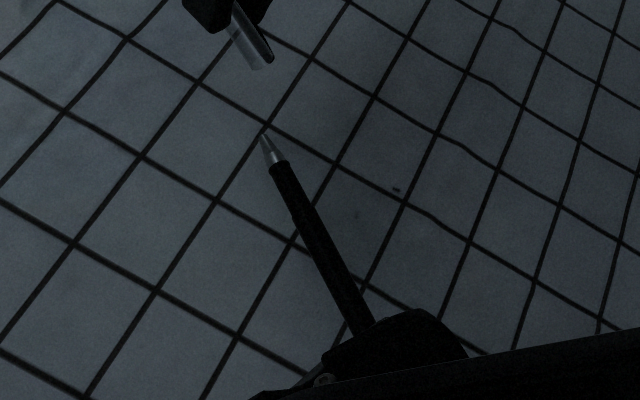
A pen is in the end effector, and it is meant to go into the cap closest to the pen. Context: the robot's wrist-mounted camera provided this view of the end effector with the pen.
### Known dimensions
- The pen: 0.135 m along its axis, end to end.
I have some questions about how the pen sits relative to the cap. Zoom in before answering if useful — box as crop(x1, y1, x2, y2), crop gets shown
crop(180, 50, 360, 230)
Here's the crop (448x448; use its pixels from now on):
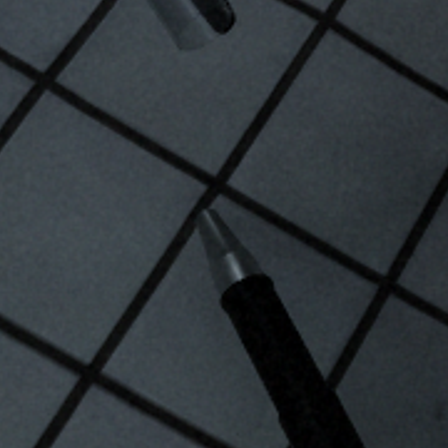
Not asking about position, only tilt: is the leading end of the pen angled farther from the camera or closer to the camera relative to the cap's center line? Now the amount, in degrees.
13 degrees farther
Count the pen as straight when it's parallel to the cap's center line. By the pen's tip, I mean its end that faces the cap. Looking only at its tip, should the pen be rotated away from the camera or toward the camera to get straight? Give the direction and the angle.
Toward the camera, 13°
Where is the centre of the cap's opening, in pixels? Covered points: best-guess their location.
(204, 29)
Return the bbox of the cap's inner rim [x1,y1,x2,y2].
[178, 8, 230, 49]
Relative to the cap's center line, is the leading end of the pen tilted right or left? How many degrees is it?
4 degrees right
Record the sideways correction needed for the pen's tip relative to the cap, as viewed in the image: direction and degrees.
Left, 4°
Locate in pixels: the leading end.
(205, 215)
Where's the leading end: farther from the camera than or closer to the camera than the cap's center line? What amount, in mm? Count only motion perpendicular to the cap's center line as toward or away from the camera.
10.8 mm farther
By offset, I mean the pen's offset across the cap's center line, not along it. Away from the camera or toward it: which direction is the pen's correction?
Toward the camera.
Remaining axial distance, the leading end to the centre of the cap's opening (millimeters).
20.5 mm
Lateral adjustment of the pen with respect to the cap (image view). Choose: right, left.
Right
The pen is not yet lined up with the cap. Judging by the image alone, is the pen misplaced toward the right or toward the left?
Toward the left
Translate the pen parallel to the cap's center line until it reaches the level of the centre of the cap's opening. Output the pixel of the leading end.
(137, 111)
